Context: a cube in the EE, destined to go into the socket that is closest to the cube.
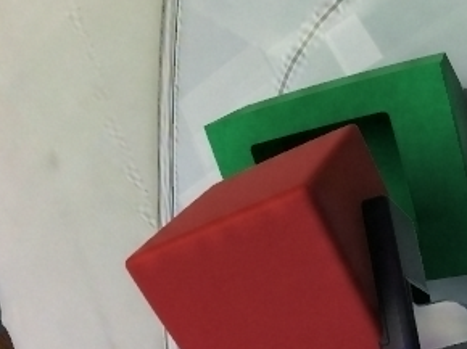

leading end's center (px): (317, 228)
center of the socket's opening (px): (336, 198)
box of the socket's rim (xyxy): [248, 110, 424, 271]
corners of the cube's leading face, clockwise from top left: (212, 184), (356, 120), (426, 274), (286, 314)
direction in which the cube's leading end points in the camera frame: [0.21, -0.44, 0.87]
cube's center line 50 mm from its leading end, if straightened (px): (254, 326)
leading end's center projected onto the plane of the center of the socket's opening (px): (340, 193)
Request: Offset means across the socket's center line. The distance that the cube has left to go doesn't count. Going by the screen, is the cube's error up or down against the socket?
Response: The error is up on the screen.
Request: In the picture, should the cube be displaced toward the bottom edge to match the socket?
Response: Yes
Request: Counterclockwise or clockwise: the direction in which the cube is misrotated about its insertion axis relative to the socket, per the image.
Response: counterclockwise
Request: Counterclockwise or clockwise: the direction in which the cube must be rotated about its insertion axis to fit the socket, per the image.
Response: clockwise
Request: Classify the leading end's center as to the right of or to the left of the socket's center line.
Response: right
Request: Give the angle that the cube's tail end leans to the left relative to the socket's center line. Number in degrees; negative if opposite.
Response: -1
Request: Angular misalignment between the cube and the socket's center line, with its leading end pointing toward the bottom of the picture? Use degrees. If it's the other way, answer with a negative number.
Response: -1
